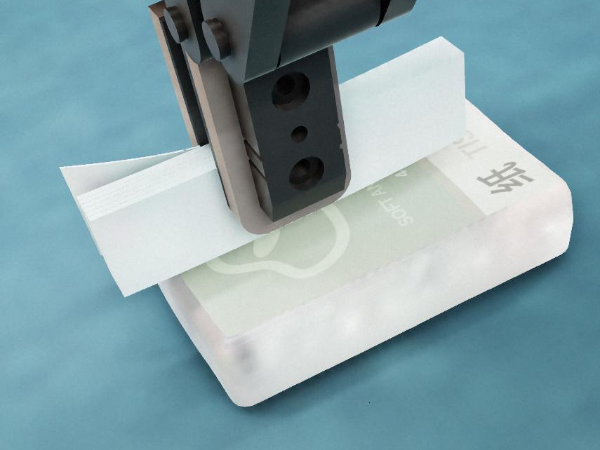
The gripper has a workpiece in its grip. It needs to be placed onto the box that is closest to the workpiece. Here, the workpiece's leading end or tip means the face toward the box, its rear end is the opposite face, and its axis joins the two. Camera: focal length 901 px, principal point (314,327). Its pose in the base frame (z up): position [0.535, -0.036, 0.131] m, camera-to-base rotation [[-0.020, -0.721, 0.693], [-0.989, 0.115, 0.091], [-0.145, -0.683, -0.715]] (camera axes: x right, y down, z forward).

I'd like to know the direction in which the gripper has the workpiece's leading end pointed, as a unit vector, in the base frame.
[0.03, -0.01, -1.00]
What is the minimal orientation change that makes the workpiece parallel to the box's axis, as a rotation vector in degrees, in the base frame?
[0, 2, 0]
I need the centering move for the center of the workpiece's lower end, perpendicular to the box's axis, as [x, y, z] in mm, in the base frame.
[6.4, -9.1, 0.0]
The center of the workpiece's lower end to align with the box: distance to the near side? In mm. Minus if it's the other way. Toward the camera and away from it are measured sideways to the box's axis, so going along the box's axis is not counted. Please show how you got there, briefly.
Leading end at (291,199), box at (338,186)
Gap along the axis ≈ 3.4 mm
Pushed straight on, it lands at (293,212)
Its miss has a component of 17.3 px to the near side
Scale that way ≈ 3.1 px/mm
Offset = 17.3 / 3.1 = 5.6 mm
So: -5.6
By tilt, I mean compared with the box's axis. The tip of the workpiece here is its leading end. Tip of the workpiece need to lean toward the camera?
Yes
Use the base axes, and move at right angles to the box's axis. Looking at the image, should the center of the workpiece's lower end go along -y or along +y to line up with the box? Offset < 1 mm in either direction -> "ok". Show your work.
Move right ≈ 9.6 mm, along [0.09, -1.00, 0.00]
Move to the far side ≈ 5.6 mm, along [1.00, 0.09, 0.00]
y: 9.6 × -1.0 + 5.6 × 0.09 = -9.1 mm
So: -y
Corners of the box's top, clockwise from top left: (128,196), (427,70), (567,176), (221,340)
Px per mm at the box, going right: 5.0
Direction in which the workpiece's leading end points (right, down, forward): [0.15, 0.66, 0.74]
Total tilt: 2 degrees
